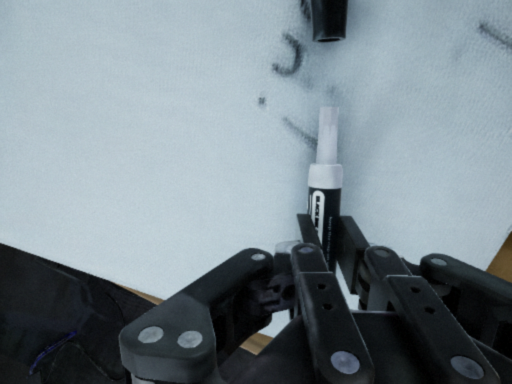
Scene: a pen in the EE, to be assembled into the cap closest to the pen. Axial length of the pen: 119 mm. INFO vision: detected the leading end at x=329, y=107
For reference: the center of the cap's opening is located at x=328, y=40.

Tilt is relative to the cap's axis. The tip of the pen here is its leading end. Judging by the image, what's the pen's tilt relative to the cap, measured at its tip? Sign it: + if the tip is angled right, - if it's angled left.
2°
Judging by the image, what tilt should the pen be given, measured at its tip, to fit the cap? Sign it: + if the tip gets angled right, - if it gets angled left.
-2°
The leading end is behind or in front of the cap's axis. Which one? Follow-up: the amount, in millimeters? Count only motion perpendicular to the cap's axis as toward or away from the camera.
Unclear from this view: probably between 13.0 mm in front and 0.0 mm. I'd look again from closer, or from another side.
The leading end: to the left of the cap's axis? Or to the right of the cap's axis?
right
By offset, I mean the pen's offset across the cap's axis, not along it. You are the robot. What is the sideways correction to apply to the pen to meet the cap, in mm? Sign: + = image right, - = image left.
-0.9 mm
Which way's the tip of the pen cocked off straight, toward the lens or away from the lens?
Away
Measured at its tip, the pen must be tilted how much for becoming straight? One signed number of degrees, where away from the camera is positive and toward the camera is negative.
-6°
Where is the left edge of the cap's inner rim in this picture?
x=317, y=40
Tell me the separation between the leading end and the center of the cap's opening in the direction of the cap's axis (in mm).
30.3 mm
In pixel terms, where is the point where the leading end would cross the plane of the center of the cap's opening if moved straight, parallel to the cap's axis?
x=330, y=39
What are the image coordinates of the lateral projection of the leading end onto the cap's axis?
x=327, y=107
